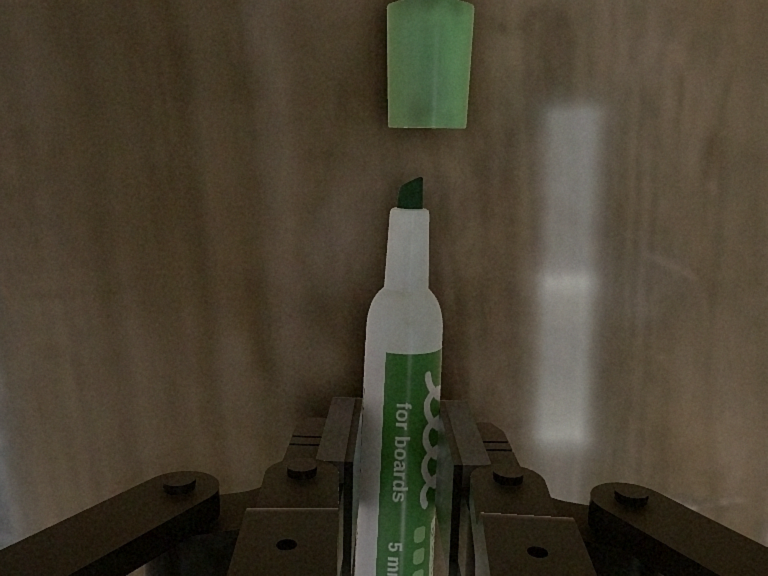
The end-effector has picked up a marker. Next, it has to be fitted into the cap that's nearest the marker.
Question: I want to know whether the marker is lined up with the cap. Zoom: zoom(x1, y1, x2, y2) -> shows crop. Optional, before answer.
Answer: zoom(310, 90, 560, 340)
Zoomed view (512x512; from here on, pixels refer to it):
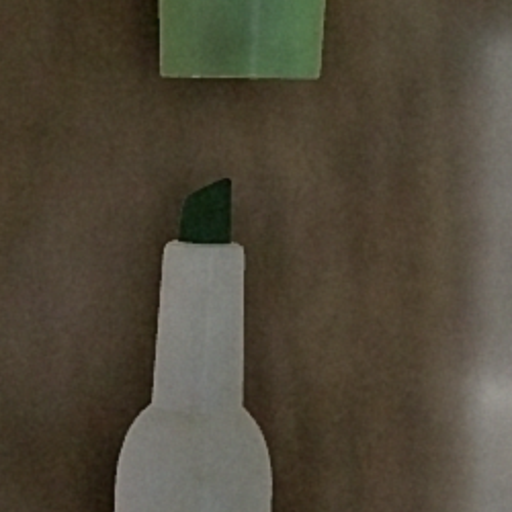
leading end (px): [215, 176]
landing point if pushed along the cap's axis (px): [218, 77]
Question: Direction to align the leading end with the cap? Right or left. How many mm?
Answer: 2 mm right
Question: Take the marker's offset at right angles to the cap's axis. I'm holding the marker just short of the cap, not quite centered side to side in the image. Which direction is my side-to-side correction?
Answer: Rightward.
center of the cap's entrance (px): [239, 77]
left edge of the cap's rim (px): [190, 76]
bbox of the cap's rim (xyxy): [191, 76, 288, 78]
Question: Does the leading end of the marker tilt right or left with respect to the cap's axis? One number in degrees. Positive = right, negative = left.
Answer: 1.1
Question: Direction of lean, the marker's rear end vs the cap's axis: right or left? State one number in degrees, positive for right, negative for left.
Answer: -1.1
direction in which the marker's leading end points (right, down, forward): [0.04, -0.98, -0.18]
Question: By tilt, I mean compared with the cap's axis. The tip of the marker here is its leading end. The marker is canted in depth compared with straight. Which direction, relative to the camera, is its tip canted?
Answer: Away from the camera
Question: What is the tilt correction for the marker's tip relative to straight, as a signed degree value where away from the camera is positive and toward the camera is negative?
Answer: -2.5°
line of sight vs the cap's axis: 89.8 degrees
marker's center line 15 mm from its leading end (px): [208, 327]
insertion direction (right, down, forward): [0.02, -0.98, -0.22]
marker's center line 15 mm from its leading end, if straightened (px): [211, 326]
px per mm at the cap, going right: 10.2
